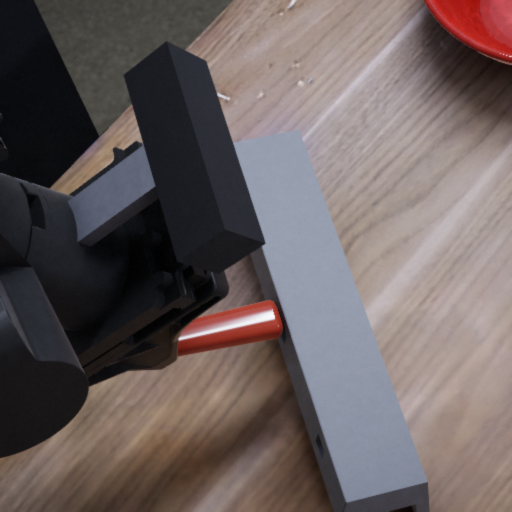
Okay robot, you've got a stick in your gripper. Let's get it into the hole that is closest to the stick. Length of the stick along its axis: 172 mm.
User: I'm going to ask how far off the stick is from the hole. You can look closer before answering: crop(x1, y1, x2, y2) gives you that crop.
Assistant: crop(120, 210, 300, 390)
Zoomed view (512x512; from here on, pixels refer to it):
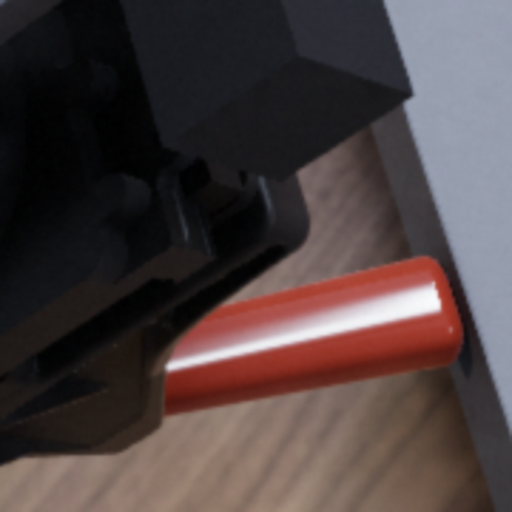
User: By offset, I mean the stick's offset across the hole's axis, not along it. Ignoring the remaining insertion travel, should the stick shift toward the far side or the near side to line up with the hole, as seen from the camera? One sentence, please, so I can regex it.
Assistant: It should shift toward the far side.
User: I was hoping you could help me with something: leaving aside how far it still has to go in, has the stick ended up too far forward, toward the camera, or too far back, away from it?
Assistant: forward
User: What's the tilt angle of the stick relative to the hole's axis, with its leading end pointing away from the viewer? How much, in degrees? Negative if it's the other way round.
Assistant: 0
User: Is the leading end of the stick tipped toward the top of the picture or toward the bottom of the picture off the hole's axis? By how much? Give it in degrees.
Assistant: 0°
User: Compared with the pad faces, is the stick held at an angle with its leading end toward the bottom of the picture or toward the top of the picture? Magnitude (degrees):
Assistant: 0°
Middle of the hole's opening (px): (454, 322)
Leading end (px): (454, 306)
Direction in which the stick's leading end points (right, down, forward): [0.96, -0.20, 0.20]
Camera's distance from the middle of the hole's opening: 67.4 cm
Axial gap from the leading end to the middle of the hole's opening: 1.8 mm
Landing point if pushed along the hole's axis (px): (463, 304)
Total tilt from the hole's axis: 0°
